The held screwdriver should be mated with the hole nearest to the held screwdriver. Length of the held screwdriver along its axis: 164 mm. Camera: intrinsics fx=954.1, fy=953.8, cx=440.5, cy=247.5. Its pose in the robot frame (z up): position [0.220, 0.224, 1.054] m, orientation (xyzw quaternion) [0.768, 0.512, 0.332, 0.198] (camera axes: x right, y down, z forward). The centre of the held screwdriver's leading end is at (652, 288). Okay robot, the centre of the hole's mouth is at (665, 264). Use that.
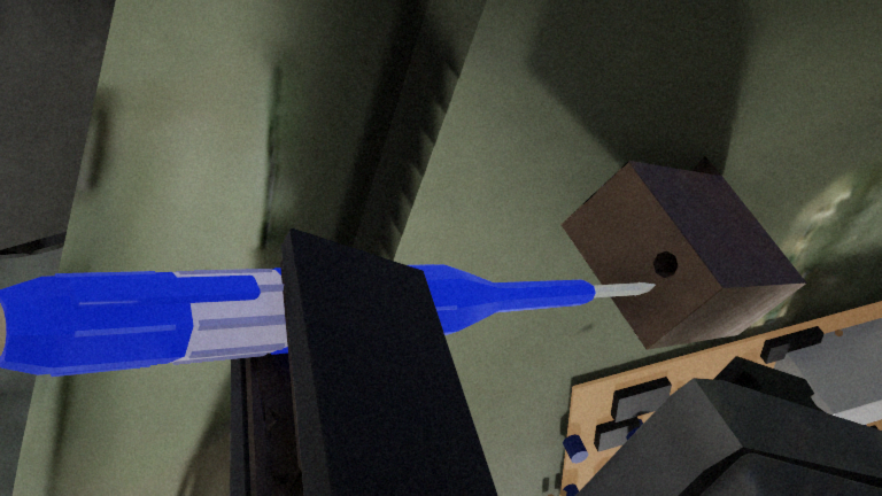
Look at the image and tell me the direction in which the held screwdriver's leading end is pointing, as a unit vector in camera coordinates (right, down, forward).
[0.71, -0.01, 0.70]
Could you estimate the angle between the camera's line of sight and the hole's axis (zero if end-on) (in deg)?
26°
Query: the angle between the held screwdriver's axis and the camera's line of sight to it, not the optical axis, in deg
33°
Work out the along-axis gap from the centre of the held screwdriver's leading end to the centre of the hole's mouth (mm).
1.5 mm
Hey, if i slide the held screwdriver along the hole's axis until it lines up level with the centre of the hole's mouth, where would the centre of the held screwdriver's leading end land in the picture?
(655, 287)
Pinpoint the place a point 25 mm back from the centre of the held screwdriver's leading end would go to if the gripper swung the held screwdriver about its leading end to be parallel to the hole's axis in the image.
(603, 290)
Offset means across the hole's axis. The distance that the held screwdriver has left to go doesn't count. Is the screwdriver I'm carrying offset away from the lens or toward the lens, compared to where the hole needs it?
It's offset away from the lens.
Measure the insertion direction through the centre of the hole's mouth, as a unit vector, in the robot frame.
[0.72, 0.60, -0.35]
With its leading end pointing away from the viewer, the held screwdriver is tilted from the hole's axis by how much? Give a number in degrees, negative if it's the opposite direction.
-7
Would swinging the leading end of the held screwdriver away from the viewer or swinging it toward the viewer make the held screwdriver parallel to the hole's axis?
away
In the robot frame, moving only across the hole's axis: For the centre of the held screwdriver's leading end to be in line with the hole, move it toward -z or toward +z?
-z
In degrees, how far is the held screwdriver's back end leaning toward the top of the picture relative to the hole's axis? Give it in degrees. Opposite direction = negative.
0
